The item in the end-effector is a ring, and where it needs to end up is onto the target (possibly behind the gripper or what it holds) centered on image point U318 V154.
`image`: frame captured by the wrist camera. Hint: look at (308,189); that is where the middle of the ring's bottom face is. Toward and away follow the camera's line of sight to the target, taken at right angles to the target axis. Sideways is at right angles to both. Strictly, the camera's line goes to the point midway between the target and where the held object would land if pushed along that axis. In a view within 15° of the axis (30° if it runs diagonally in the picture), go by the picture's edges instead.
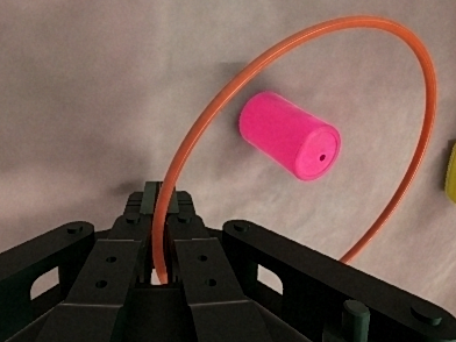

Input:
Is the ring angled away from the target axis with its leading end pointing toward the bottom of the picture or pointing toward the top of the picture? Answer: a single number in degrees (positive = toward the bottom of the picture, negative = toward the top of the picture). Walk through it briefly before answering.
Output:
Leading end at (308,189)
10 mm back along its center line: (326,204)
If it were straight, that would be at (326,203)
The difference has a component of 1.1 px toward the bottom of the picture
At about 2.47 px/mm, that's 1.1 / 2.47 = 0.4 mm
Its rear end leans asin(0.4 / 10) = 2° that way, so its leading end points toward the top of the picture
Answer: -2
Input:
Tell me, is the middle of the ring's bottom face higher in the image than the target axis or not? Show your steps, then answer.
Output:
Leading end at (308,189), target at (318,154)
Gap along the axis ≈ 6.1 mm
Pushed straight on, it lands at (297,182)
Its miss has a component of 34.7 px toward the bottom of the picture
Scale that way ≈ 2.25 px/mm
Offset = 34.7 / 2.25 = 15.4 mm
Answer: no
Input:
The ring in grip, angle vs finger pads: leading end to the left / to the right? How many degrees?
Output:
Unclear from this view: somewhere between 34 degrees left and 3 degrees left. A closer look or another angle would help.
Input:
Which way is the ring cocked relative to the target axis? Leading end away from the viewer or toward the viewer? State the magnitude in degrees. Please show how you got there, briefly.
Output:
If it were straight, the ring would be seen about 57° from end-on
It's seen about 59° from end-on
Its rear end leans 59 - 57 = 2° away from the viewer, so its leading end points toward the viewer
Answer: 2 degrees toward
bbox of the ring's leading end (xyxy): [150, 16, 429, 314]
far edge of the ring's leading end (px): (373,226)
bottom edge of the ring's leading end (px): (213,314)
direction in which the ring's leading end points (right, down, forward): [-0.39, -0.40, 0.83]
